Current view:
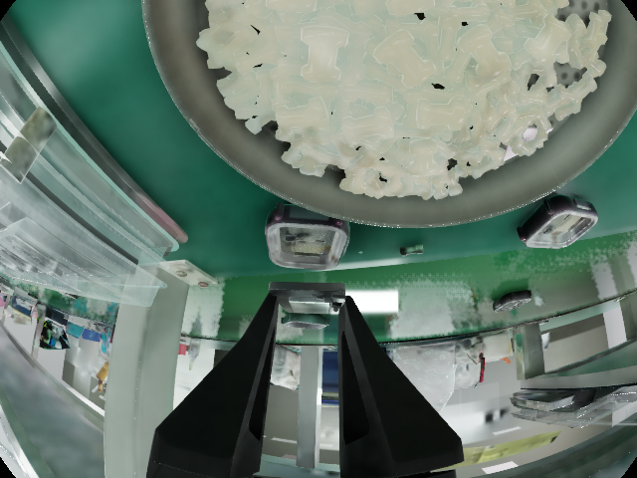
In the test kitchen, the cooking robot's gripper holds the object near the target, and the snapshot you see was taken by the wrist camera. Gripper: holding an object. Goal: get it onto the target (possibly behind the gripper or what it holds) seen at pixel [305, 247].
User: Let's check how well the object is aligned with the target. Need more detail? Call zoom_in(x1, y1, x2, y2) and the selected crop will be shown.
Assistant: zoom_in(220, 180, 380, 340)
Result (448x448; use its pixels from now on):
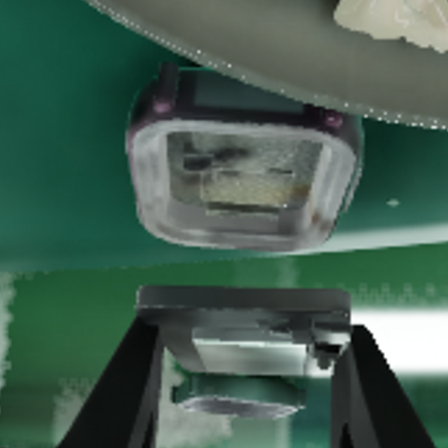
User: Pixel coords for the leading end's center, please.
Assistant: (255, 327)
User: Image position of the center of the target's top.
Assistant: (240, 190)
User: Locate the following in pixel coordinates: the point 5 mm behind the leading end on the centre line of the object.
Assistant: (253, 358)
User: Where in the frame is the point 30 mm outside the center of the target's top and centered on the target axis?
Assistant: (229, 371)
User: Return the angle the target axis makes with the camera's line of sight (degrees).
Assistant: 63
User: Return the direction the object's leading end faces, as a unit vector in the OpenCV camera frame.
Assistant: [0.05, -0.88, 0.48]
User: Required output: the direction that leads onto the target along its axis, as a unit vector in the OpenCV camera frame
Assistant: [0.03, -0.87, 0.49]
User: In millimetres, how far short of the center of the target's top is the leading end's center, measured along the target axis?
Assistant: 22.4 mm
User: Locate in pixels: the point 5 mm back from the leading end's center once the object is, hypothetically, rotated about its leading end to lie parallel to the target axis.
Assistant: (254, 358)
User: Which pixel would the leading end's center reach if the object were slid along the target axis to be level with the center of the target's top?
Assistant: (261, 197)
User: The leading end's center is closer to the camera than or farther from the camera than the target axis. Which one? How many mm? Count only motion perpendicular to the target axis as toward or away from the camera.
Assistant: 2.1 mm farther
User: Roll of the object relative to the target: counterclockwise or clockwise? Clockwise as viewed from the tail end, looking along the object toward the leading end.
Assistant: counterclockwise
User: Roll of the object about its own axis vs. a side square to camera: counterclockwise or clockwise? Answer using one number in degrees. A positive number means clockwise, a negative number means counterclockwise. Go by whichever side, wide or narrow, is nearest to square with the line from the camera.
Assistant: -7
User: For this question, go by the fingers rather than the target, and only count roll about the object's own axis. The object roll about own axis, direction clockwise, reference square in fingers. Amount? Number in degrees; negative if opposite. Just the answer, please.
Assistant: -10
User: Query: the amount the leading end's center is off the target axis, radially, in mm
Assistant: 4.2
